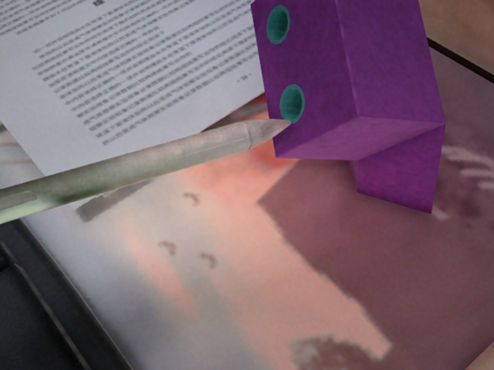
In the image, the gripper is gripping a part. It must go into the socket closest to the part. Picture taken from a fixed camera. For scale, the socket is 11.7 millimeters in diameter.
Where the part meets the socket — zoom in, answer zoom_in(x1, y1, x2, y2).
zoom_in(220, 10, 420, 210)
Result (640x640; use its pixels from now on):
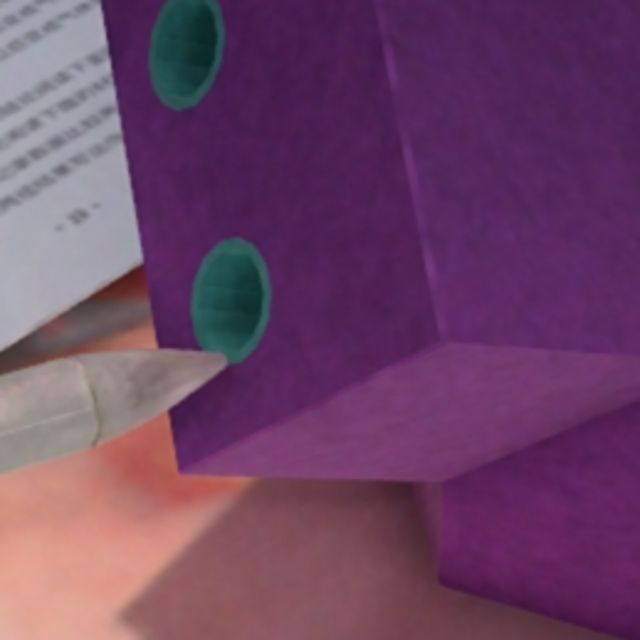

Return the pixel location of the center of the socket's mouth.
(229, 301)

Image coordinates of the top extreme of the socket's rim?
(234, 249)

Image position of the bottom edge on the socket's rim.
(225, 353)

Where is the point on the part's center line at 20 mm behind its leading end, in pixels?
(57, 408)

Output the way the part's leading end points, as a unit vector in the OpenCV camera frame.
[0.90, -0.29, 0.33]

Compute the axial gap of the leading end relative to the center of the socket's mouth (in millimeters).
5.4 mm

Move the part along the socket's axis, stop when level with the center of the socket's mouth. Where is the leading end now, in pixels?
(262, 362)

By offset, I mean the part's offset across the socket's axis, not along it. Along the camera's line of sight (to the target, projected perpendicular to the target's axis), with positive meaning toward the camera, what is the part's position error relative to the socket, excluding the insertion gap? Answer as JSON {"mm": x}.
{"mm": 6.6}

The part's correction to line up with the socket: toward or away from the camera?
Away

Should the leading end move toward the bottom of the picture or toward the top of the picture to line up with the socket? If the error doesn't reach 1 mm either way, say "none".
Up

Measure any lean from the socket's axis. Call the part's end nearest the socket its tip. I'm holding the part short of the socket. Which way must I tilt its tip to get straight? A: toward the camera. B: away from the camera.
B

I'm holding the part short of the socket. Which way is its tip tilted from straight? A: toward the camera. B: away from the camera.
A

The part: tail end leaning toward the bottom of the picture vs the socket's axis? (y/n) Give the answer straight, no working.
Yes

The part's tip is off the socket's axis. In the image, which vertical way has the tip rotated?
Up
